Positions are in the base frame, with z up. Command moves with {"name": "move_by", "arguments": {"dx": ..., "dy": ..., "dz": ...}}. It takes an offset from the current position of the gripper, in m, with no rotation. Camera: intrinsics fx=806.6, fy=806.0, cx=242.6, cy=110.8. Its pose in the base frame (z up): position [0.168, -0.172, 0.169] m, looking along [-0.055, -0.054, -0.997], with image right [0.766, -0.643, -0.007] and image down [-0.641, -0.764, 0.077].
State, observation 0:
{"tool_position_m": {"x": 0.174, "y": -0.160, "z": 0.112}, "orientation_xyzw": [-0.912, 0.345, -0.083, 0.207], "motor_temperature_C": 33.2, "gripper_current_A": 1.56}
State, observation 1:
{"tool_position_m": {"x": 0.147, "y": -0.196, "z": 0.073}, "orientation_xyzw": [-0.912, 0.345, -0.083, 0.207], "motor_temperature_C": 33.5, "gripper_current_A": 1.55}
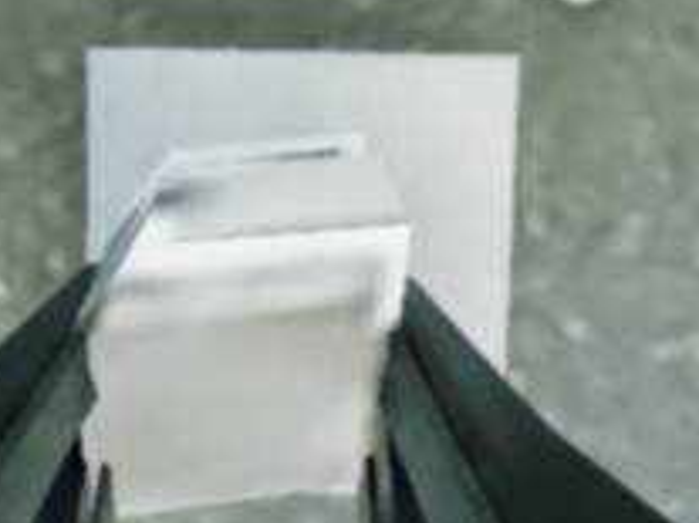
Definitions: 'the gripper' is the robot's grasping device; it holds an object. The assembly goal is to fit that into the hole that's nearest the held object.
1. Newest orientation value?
[-0.912, 0.345, -0.083, 0.207]
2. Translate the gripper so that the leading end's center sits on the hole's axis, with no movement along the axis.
{"name": "move_by", "arguments": {"dx": -0.004, "dy": -0.004, "dz": 0.000}}
